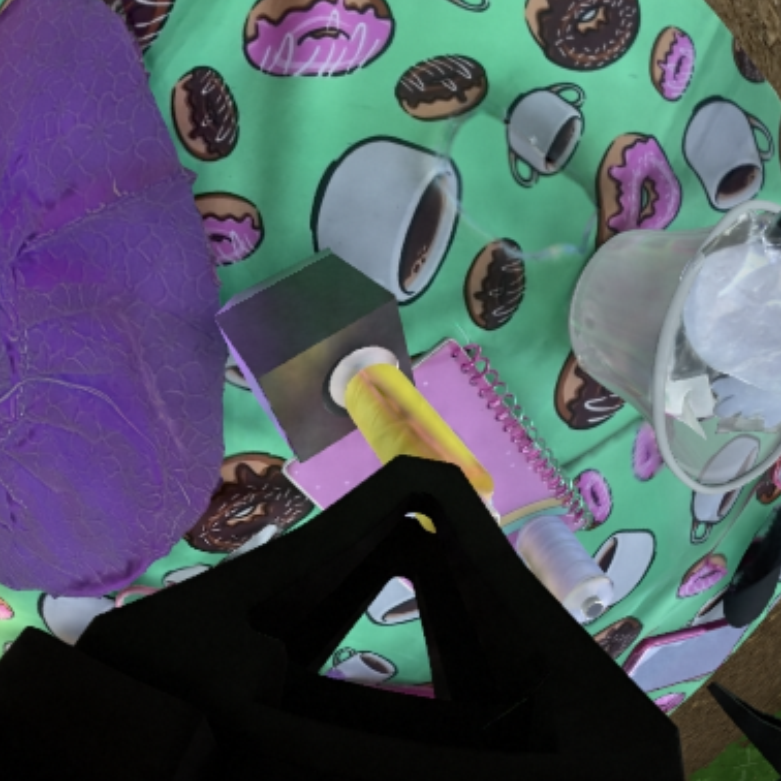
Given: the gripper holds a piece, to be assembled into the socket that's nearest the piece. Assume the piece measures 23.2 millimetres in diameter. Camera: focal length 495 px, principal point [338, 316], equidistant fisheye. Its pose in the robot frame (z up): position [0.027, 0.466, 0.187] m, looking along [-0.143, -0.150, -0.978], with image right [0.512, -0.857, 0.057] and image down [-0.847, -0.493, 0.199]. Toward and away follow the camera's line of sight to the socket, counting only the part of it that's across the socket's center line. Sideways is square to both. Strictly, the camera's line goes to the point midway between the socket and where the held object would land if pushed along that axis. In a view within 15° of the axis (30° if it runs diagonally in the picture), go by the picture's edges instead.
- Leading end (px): [364, 378]
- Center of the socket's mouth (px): [358, 382]
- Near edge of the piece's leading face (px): [343, 356]
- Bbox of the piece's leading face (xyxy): [328, 345, 397, 408]
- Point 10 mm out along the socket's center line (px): [375, 399]
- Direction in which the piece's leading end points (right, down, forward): [-0.36, -0.44, 0.82]
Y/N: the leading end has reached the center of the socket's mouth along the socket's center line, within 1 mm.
No
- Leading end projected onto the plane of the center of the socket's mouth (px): [354, 368]
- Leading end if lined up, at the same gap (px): [368, 392]
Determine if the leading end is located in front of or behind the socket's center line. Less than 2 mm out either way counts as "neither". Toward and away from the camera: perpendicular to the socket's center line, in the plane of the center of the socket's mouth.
In front
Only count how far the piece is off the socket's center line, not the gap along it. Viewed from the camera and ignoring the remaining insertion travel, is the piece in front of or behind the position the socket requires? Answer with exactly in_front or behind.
in_front
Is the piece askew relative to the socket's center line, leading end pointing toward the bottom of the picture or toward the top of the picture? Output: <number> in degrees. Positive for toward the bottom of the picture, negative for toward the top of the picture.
-6
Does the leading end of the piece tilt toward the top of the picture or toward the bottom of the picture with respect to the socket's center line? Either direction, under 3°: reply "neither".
Up
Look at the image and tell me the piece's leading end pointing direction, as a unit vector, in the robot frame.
[0.07, 0.40, -0.91]
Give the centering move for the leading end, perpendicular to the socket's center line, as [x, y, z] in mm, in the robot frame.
[-3.9, -4.2, -2.6]
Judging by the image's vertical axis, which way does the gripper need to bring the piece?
Down
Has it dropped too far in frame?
No
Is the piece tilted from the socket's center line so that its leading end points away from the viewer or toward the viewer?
Away
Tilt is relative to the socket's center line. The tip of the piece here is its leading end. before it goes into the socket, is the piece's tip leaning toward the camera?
no
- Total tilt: 8°
